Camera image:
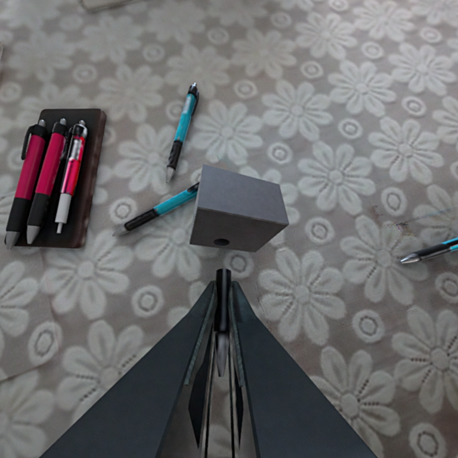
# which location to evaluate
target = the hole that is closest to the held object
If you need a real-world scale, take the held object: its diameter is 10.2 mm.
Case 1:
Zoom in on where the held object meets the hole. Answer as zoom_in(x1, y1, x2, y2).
zoom_in(150, 210, 300, 360)
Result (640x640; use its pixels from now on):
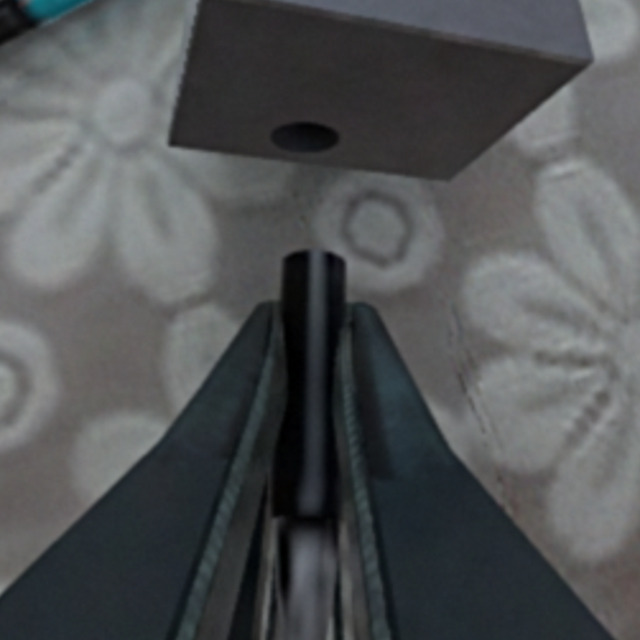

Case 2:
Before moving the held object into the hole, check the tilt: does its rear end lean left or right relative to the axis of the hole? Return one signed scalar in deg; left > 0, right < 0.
1

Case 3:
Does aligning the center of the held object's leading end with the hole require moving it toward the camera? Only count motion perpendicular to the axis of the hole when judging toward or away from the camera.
Yes

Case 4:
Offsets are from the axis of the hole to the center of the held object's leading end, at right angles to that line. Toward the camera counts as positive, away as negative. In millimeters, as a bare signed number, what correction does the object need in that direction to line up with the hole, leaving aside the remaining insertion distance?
5.5

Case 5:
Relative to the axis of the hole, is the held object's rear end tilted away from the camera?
No

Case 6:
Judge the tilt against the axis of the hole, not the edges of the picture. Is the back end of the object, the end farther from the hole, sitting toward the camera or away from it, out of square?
Toward the camera

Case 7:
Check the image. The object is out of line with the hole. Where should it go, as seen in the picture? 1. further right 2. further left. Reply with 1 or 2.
2

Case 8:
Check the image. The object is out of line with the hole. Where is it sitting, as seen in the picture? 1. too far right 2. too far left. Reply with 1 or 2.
1

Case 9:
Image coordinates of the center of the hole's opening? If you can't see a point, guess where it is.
[305, 138]

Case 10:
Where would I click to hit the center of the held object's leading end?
[313, 263]

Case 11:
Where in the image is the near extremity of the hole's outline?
[305, 121]

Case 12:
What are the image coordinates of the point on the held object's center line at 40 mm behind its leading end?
[305, 595]

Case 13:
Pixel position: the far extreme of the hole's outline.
[305, 153]

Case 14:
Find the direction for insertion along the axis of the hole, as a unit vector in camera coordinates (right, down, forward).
[0.00, -0.86, 0.52]

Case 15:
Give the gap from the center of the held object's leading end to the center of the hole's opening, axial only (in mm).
18.7 mm

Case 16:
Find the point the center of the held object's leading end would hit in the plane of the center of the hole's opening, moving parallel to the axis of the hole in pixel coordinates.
[315, 152]
